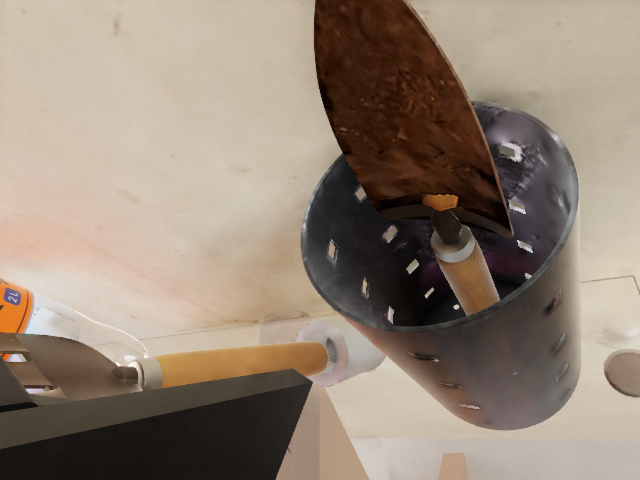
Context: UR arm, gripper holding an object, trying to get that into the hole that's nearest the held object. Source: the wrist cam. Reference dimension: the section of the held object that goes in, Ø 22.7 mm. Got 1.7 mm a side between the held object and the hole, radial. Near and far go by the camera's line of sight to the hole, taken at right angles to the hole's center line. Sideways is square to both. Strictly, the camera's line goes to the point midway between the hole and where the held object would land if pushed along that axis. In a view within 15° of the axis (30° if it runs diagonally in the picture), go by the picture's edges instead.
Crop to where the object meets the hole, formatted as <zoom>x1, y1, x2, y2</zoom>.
<zoom>220, 290, 370, 440</zoom>
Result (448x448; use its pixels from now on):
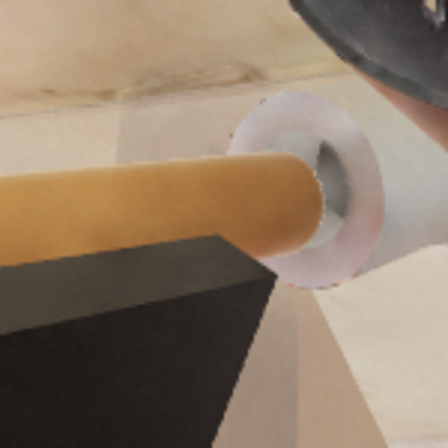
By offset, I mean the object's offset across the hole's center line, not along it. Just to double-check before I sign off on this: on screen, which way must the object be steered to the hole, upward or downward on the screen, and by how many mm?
Upward, 2 mm
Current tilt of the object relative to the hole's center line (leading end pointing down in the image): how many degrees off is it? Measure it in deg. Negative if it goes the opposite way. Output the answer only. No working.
7
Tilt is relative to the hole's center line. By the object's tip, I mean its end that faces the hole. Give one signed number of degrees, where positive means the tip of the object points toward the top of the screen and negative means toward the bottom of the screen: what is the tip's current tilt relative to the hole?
-7
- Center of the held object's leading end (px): [289, 202]
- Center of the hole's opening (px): [300, 189]
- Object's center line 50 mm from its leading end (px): [137, 214]
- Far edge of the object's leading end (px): [253, 212]
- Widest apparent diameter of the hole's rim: 118 px
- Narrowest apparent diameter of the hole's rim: 94 px
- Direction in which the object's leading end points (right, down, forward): [0.57, 0.18, 0.80]
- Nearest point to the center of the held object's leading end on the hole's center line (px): [287, 193]
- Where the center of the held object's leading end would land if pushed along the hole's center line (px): [302, 198]
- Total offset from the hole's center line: 2 mm
